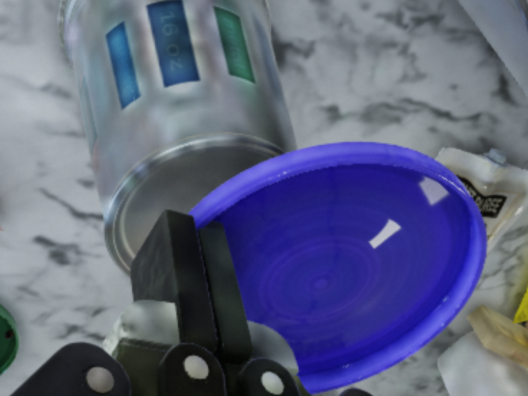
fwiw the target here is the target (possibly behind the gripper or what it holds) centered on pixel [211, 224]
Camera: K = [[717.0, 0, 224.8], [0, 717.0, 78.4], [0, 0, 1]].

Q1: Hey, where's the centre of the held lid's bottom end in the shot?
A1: (316, 272)
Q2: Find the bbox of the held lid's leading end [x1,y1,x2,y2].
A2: [150, 138, 474, 377]
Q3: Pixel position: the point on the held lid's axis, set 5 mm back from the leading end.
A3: (322, 287)
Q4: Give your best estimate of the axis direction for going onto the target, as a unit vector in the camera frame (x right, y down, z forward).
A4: [-0.20, -0.53, 0.82]
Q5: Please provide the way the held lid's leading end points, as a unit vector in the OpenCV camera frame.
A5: [-0.18, -0.54, 0.82]
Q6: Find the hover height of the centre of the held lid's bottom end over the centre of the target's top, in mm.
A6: 37.5 mm
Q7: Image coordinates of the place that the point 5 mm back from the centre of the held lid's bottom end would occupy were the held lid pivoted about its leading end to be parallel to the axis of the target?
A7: (322, 287)
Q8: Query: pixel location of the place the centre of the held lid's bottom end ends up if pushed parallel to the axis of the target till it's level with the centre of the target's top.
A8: (279, 180)
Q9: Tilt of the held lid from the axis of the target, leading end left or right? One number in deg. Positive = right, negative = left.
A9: 1
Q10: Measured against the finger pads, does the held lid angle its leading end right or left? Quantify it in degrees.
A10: left, 1°
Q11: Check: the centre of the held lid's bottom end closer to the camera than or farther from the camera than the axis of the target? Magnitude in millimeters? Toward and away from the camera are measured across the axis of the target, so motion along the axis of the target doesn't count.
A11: closer, 8.8 mm
